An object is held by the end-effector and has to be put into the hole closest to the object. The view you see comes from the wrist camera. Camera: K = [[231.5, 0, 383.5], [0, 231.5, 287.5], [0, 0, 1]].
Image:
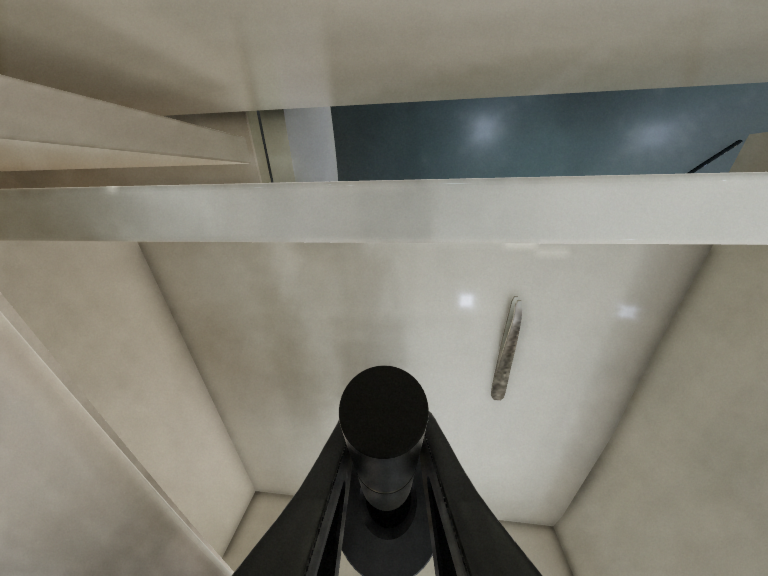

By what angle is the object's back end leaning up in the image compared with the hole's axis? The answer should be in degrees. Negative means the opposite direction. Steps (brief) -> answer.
Leading end at (386,475)
50 mm back along its center line: (384,436)
If it were straight, that would be at (384,469)
The difference has a component of 32.3 px up in the image
At about 3.76 px/mm, that's 32.3 / 3.76 = 8.6 mm
Its back end leans asin(8.6 / 50) = 10° that way, so its leading end points down in the image
Answer: +10
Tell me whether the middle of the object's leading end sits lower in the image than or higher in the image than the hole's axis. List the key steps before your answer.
Leading end at (386,475), hole at (387,497)
Gap along the axis ≈ 4.8 mm
Pushed straight in, it lands at (386,476)
Its miss has a component of 21.4 px up in the image
Scale that way ≈ 2.75 px/mm
Offset = 21.4 / 2.75 = 7.8 mm
Answer: Higher
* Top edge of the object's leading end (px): (386,445)
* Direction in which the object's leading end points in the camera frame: [0.02, 0.77, 0.63]
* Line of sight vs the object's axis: 12 deg
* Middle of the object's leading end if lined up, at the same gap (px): (387,497)
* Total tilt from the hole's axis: 10 deg
